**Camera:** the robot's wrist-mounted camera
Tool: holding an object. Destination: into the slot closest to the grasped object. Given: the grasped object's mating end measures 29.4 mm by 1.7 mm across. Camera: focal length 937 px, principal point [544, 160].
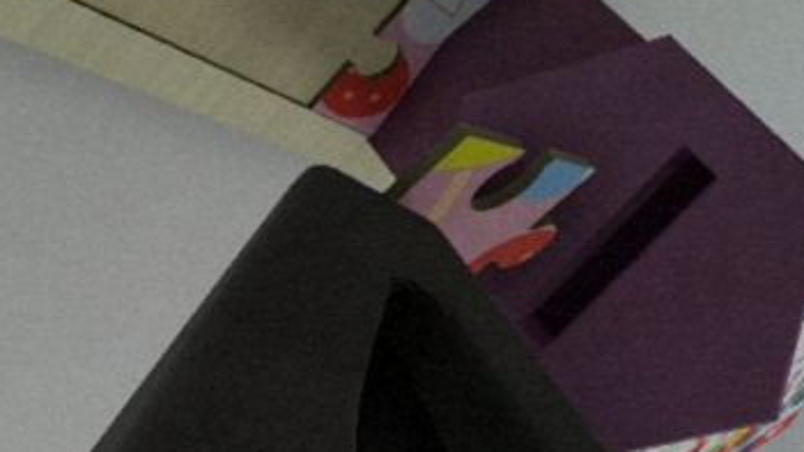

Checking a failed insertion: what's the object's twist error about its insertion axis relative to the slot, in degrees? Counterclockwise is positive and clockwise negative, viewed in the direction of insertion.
-7°
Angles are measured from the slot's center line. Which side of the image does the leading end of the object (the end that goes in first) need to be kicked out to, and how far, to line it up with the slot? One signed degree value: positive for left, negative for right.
13°
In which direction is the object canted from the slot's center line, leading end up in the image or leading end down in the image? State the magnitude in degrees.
1° down
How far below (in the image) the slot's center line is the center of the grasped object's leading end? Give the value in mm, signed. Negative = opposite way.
-1.1
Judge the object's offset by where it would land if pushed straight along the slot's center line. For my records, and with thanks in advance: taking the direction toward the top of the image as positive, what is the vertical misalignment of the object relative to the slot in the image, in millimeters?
+1.1 mm
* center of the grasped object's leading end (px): [539, 242]
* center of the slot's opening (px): [610, 250]
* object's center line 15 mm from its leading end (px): [482, 238]
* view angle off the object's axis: 27°
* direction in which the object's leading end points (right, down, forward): [0.45, 0.10, 0.89]
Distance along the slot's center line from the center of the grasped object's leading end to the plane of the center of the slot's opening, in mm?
Hard to tell from nearly end-on: probably 0 to 9 mm. A side view would settle it.
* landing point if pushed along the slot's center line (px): [545, 242]
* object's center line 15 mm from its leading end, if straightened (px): [509, 241]
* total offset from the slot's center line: 9.0 mm
